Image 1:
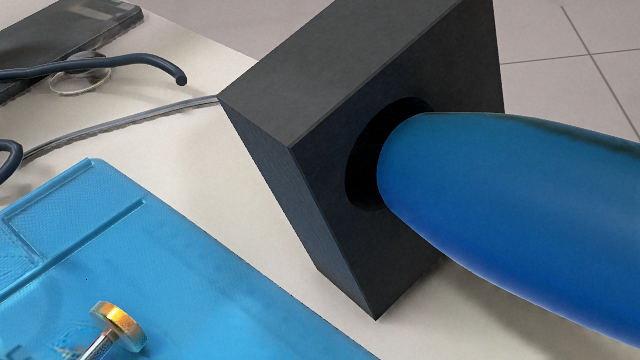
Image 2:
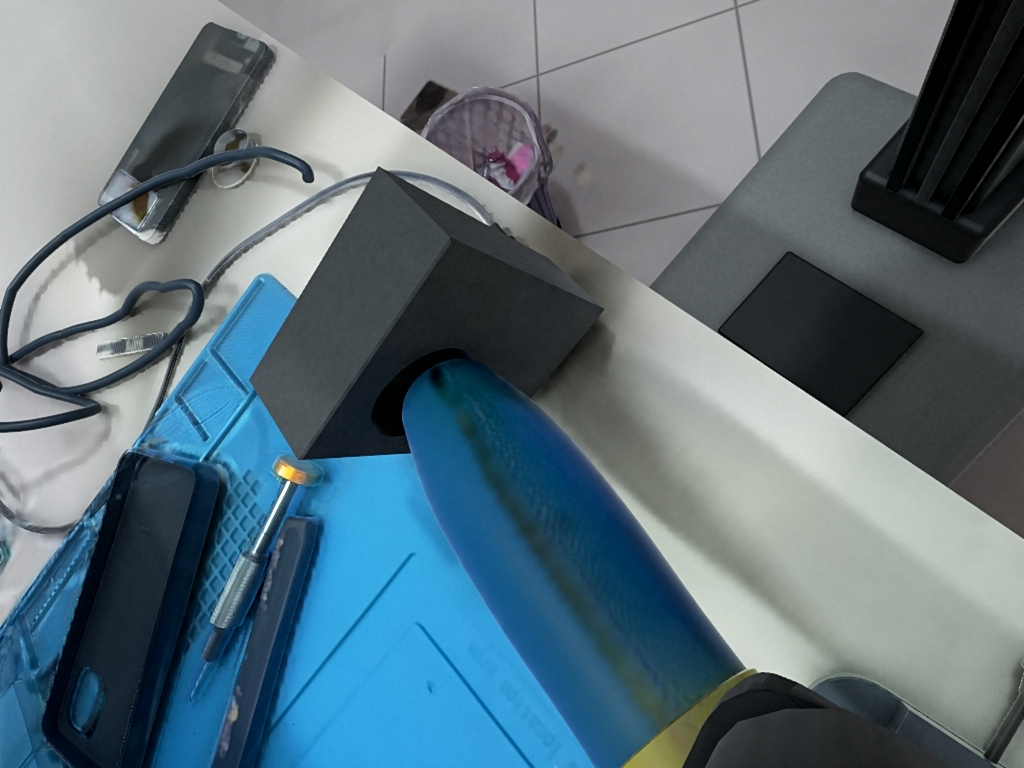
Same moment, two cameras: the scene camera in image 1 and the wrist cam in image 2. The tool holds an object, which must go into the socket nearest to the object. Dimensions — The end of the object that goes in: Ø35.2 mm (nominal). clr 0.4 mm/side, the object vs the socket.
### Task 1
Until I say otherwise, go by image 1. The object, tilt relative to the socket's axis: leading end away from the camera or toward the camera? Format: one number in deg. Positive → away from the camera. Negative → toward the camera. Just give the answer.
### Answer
11

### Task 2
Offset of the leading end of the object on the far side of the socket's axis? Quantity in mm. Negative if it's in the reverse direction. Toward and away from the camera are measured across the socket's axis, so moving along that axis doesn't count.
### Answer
5

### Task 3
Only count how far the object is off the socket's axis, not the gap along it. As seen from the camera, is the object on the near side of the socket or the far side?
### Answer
far

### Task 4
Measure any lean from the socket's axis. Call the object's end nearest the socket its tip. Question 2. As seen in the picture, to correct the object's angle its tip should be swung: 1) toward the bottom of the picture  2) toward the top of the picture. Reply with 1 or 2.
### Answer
2

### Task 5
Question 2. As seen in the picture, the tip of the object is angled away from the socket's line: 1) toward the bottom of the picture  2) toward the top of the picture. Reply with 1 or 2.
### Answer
1
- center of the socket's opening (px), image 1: (392, 156)
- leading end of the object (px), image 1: (411, 162)
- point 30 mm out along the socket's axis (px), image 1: (475, 207)
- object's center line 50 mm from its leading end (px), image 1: (565, 218)
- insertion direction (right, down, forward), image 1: [-0.63, -0.46, 0.63]
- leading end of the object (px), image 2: (445, 394)
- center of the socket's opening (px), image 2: (425, 394)
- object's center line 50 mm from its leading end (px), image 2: (531, 517)
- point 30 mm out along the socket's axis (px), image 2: (483, 466)
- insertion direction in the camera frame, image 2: [-0.61, -0.67, 0.43]
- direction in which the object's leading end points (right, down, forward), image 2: [-0.50, -0.60, 0.62]
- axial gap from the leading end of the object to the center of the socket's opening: 3 mm
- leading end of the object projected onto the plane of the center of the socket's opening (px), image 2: (438, 387)
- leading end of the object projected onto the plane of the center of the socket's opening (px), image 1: (403, 157)

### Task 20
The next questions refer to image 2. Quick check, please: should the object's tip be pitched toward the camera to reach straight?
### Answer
Yes

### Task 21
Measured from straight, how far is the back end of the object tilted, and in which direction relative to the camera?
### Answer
13°, toward the camera
